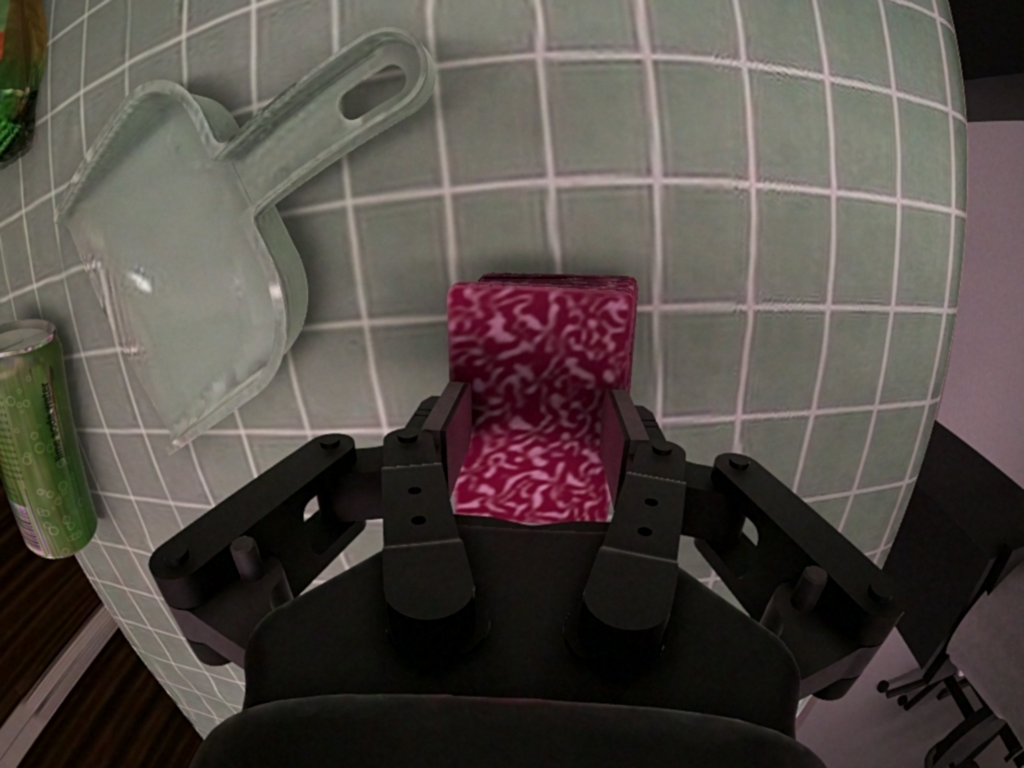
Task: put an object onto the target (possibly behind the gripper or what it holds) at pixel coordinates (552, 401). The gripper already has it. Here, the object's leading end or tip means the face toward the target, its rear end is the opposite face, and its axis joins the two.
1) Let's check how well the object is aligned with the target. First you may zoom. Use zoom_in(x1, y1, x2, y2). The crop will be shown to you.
zoom_in(350, 90, 810, 550)
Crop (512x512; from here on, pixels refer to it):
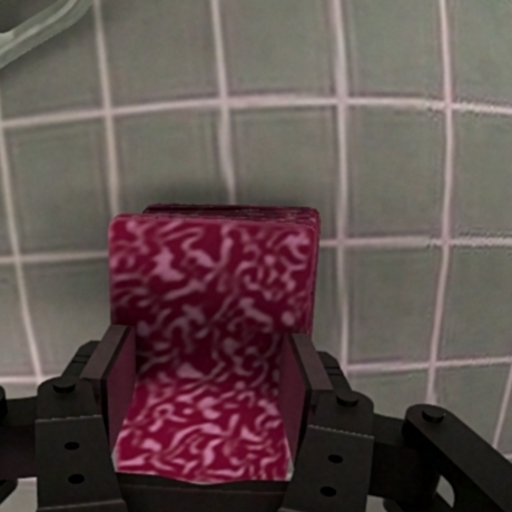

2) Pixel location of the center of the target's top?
(225, 347)

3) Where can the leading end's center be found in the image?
(208, 362)

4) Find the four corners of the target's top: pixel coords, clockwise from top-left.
(137, 213), (320, 217), (296, 457), (143, 453)

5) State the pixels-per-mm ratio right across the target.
3.0

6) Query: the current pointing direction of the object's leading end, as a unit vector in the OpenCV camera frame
[0.06, -0.39, 0.92]

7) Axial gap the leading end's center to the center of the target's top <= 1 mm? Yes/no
no

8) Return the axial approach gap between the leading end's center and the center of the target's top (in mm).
19.1

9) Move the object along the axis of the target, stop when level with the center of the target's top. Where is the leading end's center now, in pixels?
(208, 338)

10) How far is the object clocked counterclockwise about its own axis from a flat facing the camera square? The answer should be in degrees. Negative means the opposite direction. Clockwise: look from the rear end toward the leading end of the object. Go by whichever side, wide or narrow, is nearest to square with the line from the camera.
-1

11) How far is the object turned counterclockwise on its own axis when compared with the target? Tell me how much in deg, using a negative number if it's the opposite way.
-1

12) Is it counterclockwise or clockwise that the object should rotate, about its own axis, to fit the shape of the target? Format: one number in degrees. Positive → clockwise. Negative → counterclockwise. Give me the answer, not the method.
-1

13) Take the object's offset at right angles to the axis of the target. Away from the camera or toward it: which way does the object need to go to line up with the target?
away

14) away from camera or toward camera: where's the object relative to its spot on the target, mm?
toward camera, 3.4 mm

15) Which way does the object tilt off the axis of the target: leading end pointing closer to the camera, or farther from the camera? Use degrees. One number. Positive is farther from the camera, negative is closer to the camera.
-1

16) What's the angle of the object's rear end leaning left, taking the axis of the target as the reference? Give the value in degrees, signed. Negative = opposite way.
1

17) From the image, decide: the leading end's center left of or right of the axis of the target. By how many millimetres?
5.5 mm left

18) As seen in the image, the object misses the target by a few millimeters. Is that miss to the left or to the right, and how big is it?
To the left, 5.5 mm
